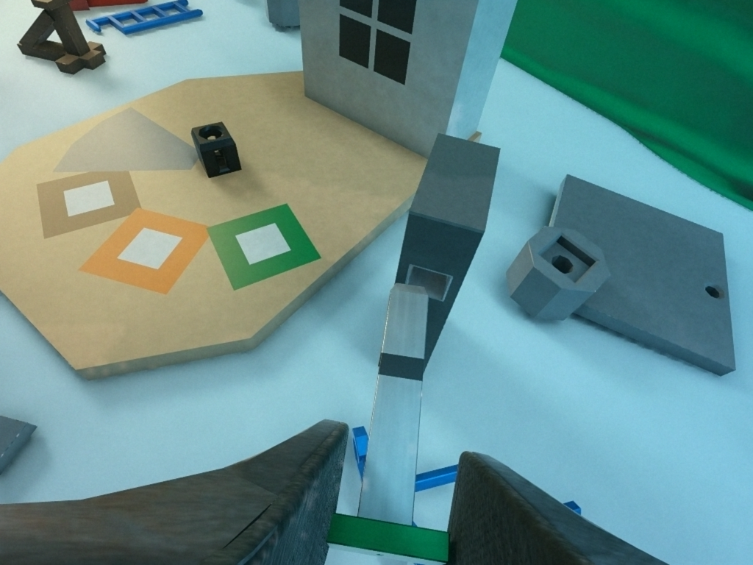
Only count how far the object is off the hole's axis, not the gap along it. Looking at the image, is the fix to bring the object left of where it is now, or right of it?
The fix is to bring it right.
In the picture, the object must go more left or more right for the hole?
More right
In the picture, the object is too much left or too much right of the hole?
Too much left
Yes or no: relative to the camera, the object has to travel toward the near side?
No
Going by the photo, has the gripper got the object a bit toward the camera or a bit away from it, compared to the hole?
A bit toward the camera, 5 mm.
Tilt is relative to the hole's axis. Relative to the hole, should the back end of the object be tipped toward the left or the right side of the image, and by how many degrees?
Toward the left side, 9 degrees
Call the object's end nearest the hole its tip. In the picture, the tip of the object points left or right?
left
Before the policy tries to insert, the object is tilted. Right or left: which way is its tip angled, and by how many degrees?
Left, 9 degrees
